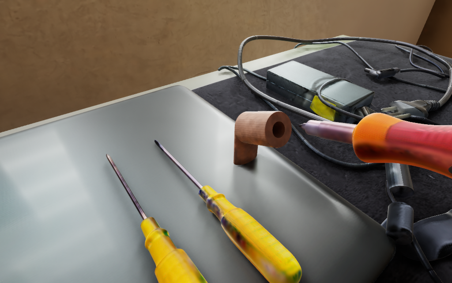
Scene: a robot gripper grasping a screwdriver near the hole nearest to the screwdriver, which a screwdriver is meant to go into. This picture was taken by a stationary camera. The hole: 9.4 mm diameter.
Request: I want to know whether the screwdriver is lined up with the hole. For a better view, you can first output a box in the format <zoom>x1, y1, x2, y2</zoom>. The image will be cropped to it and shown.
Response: <zoom>260, 70, 370, 180</zoom>
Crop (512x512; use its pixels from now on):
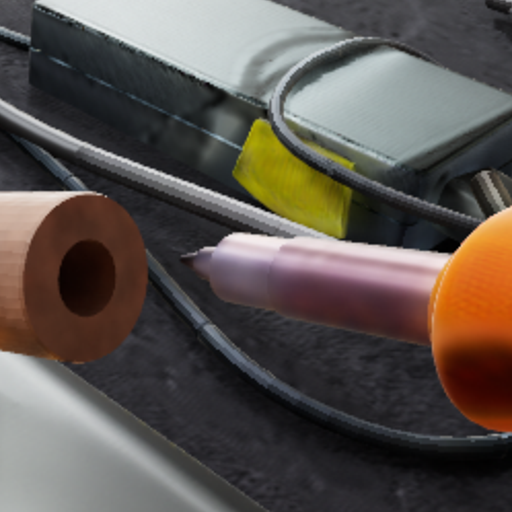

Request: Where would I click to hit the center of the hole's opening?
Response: (87, 278)

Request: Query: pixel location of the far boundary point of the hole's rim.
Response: (116, 279)

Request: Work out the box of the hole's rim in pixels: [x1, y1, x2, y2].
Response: [58, 239, 116, 317]

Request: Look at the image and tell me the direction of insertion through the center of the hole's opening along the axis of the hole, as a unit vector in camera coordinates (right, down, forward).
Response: [-0.53, -0.09, 0.84]

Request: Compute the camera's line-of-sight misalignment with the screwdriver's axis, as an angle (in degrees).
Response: 42

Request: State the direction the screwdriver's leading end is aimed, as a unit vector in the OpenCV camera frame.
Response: [-0.43, -0.17, 0.88]

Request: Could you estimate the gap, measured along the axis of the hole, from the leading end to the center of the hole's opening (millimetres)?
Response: 16.5

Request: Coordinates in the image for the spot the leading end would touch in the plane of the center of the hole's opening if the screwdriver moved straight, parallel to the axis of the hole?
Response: (77, 253)

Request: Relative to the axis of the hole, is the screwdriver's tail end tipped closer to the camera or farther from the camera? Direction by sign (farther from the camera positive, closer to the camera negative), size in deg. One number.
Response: -6

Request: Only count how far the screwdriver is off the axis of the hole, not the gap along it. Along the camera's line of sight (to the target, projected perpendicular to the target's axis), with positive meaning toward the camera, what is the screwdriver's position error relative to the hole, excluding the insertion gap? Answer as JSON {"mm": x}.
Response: {"mm": 2.0}

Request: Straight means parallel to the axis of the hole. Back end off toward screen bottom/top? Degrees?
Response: Toward screen bottom, 5°

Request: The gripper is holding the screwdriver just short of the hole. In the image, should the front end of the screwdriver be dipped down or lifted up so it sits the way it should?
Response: down
